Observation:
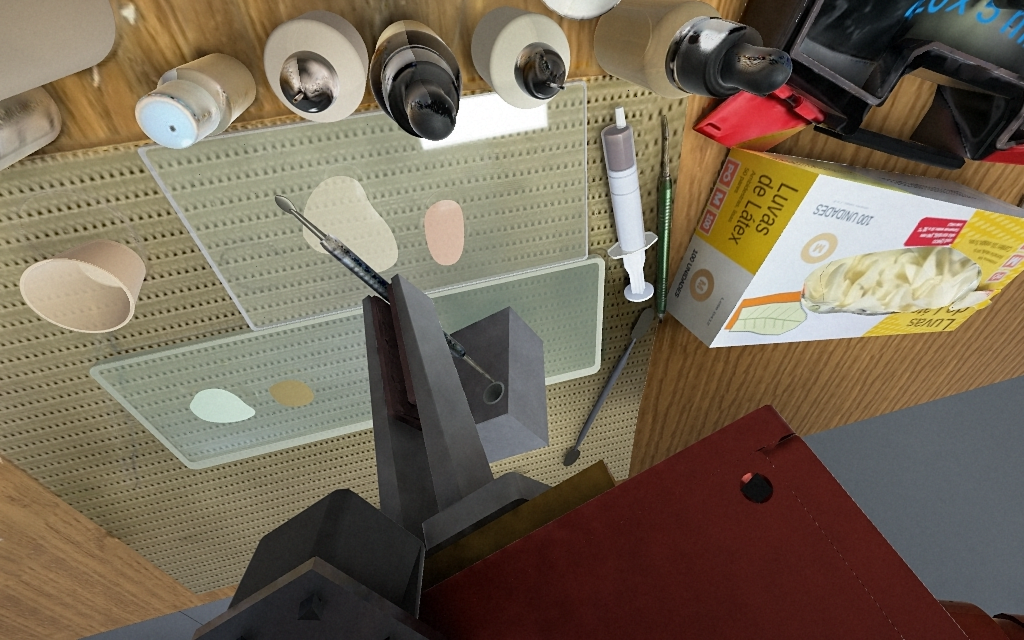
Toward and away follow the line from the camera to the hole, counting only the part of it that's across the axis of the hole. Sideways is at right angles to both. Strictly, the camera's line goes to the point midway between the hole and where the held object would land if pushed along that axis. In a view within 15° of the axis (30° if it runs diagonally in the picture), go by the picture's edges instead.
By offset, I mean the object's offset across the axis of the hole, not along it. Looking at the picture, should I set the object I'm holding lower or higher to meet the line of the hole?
lower
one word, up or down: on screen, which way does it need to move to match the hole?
down
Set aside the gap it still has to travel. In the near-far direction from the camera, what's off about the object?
It's too near the camera.
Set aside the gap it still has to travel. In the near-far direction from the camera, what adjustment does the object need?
Move it farther from the camera.
